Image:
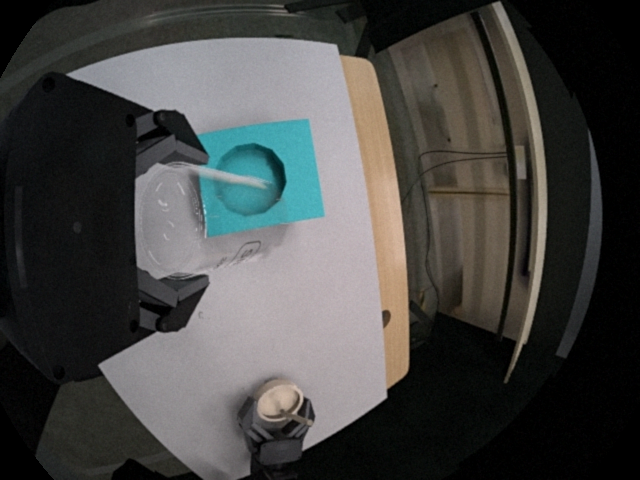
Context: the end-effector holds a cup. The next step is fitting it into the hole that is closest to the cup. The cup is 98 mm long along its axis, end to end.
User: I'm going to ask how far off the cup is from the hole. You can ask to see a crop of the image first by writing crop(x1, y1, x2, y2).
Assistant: crop(60, 100, 350, 390)
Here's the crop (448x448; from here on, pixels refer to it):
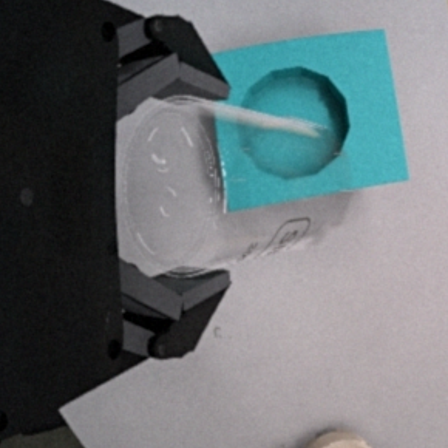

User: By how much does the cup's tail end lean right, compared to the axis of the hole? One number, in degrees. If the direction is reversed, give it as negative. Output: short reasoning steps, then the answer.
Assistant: Leading end at (295, 184)
50 mm back along its center line: (239, 185)
If it were straight, that would be at (290, 182)
The difference has a component of 53.3 px left
At about 2.08 px/mm, that's 53.3 / 2.08 = 25.6 mm
Its tail end leans asin(25.6 / 50) = 31° that way, so its leading end points right
Answer: -31

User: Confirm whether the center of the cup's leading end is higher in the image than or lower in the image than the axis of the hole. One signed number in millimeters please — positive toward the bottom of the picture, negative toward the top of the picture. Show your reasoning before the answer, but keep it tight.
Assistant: Leading end at (295, 184), hole at (292, 121)
Gap along the axis ≈ 25.3 mm
Pushed straight in, it lands at (297, 185)
Its miss has a component of 63.8 px toward the bottom of the picture
Scale that way ≈ 1.52 px/mm
Offset = 63.8 / 1.52 = 42.0 mm
Answer: 42.0

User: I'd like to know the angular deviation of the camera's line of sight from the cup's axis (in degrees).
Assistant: 33°

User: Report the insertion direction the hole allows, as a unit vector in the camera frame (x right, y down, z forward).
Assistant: [-0.23, -0.06, 0.97]

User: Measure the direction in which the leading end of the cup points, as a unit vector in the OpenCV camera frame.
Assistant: [0.30, -0.08, 0.95]

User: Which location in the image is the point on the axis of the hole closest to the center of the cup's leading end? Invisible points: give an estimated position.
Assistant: (290, 113)
